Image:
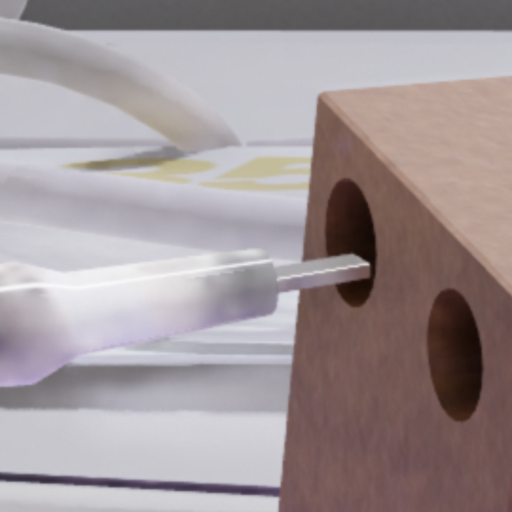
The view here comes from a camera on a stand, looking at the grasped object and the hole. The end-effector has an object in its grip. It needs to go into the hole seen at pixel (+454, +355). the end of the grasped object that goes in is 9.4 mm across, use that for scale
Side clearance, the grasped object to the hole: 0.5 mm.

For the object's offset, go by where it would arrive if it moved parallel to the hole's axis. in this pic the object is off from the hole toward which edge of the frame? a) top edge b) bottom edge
a
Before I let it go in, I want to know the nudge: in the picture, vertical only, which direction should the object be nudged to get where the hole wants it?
Down
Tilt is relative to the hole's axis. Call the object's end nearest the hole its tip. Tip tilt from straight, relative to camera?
2° away from the camera.
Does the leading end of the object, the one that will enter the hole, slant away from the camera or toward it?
away
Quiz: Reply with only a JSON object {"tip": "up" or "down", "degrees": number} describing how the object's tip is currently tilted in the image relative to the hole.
{"tip": "up", "degrees": 4}
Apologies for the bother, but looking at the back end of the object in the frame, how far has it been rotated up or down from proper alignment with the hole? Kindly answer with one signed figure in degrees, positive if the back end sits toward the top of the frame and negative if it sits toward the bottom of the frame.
-4°
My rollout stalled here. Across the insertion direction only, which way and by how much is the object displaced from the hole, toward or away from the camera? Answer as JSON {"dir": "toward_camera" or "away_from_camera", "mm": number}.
{"dir": "away_from_camera", "mm": 5.0}
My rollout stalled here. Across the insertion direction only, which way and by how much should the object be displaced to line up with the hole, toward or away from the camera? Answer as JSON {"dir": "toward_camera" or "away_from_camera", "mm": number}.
{"dir": "toward_camera", "mm": 5.0}
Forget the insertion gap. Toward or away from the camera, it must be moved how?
Toward the camera
